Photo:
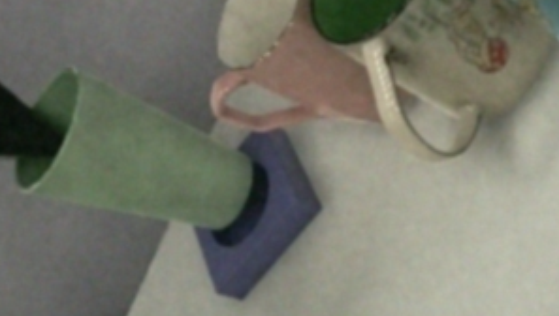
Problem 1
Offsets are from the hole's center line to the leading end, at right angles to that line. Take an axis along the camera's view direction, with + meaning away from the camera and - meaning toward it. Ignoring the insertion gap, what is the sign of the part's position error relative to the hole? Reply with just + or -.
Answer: +
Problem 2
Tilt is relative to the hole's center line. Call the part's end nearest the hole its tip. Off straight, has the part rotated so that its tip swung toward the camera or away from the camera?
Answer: Toward the camera
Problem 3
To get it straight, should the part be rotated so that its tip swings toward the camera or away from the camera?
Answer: Away from the camera
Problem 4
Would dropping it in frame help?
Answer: Yes
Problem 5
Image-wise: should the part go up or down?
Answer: Down
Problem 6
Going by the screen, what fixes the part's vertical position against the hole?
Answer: Bring it lower
